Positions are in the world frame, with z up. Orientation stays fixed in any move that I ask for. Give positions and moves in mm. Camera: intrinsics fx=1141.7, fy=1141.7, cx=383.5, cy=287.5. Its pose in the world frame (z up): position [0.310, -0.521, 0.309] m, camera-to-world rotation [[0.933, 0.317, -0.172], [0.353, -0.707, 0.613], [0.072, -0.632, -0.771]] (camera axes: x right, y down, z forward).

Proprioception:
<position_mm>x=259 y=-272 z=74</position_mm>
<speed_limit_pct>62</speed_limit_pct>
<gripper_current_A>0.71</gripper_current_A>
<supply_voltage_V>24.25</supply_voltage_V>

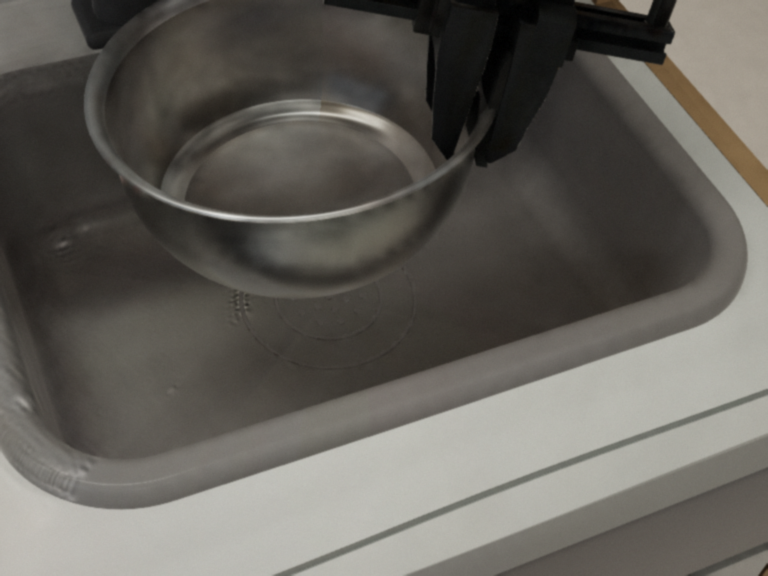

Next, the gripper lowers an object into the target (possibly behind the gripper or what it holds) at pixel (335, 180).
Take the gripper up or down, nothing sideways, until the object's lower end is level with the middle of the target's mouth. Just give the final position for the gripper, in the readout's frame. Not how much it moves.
x=259 y=-272 z=71
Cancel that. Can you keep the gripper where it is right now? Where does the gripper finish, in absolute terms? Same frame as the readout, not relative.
x=259 y=-272 z=74
